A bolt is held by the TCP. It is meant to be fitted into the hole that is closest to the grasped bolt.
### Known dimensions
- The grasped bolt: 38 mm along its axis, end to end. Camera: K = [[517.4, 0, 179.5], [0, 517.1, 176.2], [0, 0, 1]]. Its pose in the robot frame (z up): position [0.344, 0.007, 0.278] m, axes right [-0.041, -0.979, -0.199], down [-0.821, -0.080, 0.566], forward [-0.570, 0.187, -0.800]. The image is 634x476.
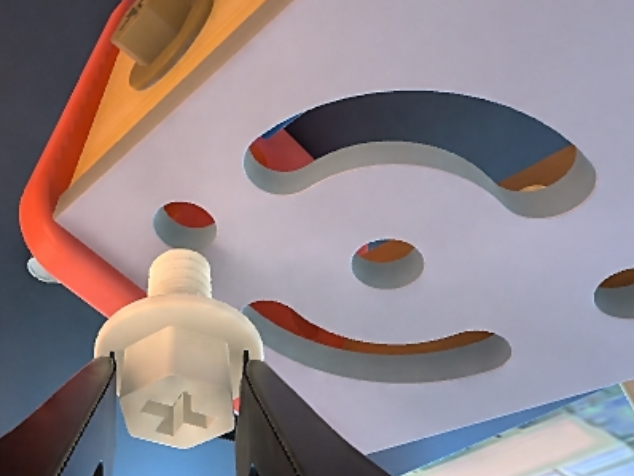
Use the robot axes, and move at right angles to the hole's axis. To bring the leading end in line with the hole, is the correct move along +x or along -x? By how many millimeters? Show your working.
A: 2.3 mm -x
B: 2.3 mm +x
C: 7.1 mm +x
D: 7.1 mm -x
Move right ≈ -1.8 mm, along [-0.24, -0.97, 0.00]
Move farther from the camera ≈ -6.9 mm, along [-0.97, 0.24, 0.00]
x: -1.8 × -0.24 + -6.9 × -0.97 = 7.1 mm
Answer: C
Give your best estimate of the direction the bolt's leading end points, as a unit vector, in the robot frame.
[-0.04, 0.19, -0.98]
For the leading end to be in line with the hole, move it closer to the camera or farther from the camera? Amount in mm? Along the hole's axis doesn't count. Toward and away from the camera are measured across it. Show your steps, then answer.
Leading end at (181, 265), hole at (184, 227)
Gap along the axis ≈ 5.5 mm
Pushed straight in, it lands at (186, 249)
Its miss has a component of 20.7 px farther from the camera
Scale that way ≈ 3.02 px/mm
Offset = 20.7 / 3.02 = 6.9 mm
Answer: 6.9 mm closer
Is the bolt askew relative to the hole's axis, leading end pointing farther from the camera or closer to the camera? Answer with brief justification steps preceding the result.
If it were straight, the bolt would be seen about 46° from end-on
It's seen about 42° from end-on
Its tail end leans 46 - 42 = 4° closer to the camera, so its leading end points farther from the camera
Answer: farther
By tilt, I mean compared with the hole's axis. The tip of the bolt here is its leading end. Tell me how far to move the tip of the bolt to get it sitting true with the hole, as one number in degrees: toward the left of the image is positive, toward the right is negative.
-10°
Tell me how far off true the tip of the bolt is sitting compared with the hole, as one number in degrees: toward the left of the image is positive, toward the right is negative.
10°
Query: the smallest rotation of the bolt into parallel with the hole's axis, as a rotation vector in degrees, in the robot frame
[-11, -2, 0]
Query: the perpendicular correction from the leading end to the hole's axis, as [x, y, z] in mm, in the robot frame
[7.1, 0.1, 0.0]
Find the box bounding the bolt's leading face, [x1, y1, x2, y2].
[154, 244, 208, 285]
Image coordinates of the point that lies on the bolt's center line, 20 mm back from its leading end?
(181, 332)
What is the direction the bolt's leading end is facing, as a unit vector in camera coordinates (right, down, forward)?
[0.01, -0.54, 0.84]
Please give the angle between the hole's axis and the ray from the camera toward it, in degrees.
42
